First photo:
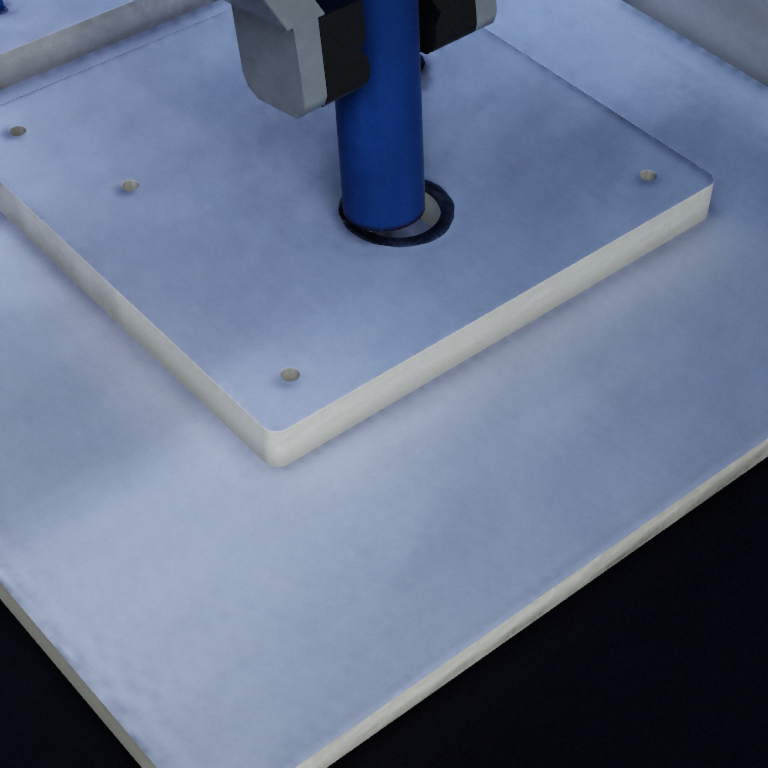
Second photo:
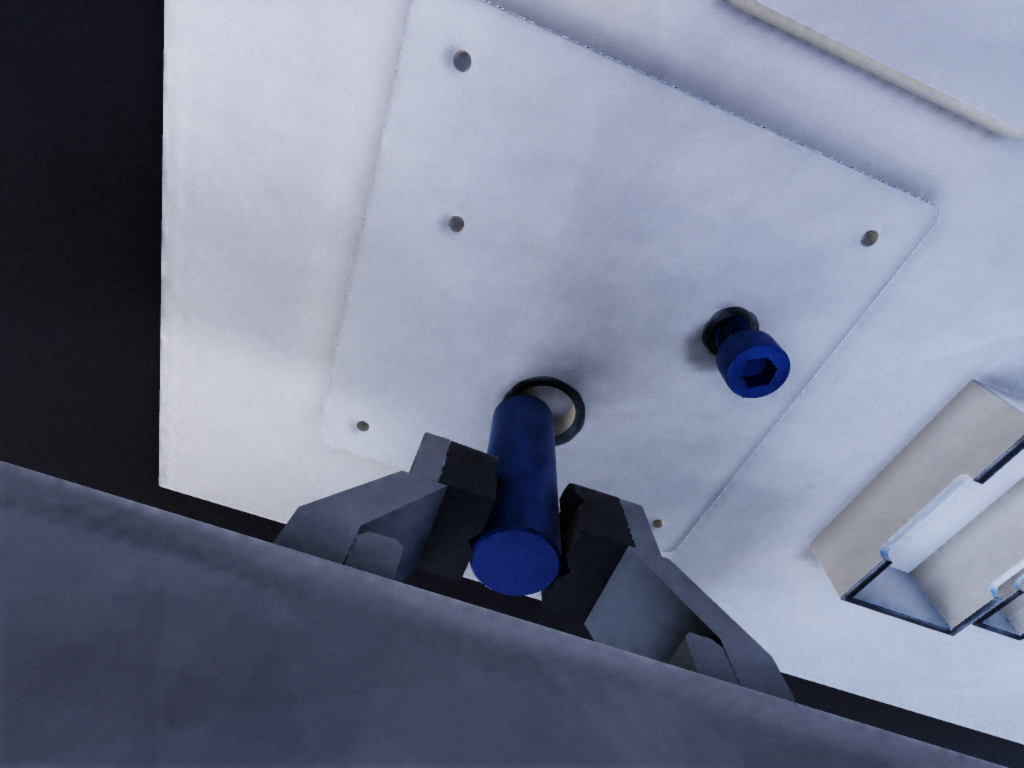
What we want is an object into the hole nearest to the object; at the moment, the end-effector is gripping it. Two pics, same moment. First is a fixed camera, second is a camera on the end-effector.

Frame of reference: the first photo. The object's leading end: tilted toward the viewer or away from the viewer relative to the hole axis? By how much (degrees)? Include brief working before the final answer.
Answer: If it were straight, the object would be seen about 51° from end-on
It's seen about 54° from end-on
Its rear end leans 54 - 51 = 3° away from the viewer, so its leading end points toward the viewer
Final answer: 3° toward

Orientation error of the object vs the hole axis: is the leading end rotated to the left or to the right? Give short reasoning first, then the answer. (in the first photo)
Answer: Leading end at (384, 209)
30 mm back along its center line: (376, 71)
If it were straight, that would be at (387, 76)
The difference has a component of 11.5 px to the left
At about 5.64 px/mm, that's 11.5 / 5.64 = 2.0 mm
Its rear end leans asin(2.0 / 30) = 4° that way, so its leading end points to the right
Final answer: Right

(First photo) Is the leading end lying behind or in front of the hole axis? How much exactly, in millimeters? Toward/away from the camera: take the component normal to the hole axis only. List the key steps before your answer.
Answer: The first photo: leading end at (384, 209), hole at (396, 209)
The second photo: leading end at (523, 420), hole at (542, 413)
Let g be the gap along the axis, d the offset away from the first photo's camera, and s the offset to the right in the first photo
s ≈ -2.3 mm
In the first photo it looks -0.1 mm out along the axis: 0.78 g + 0.63 d = -0.1
In the second photo it looks -5.0 mm across the axis (right is positive): 0.89 d + 0.46 s = -5.0
Solving: g = 3.4 mm, d = -4.4 mm
Final answer: 4.4 mm in front
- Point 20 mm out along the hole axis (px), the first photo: (399, 124)
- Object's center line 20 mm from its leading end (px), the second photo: (520, 465)
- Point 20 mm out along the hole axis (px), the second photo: (542, 462)
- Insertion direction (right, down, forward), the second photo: [0.06, -0.50, 0.86]
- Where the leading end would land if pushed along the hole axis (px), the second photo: (523, 413)
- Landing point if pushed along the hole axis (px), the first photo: (383, 223)
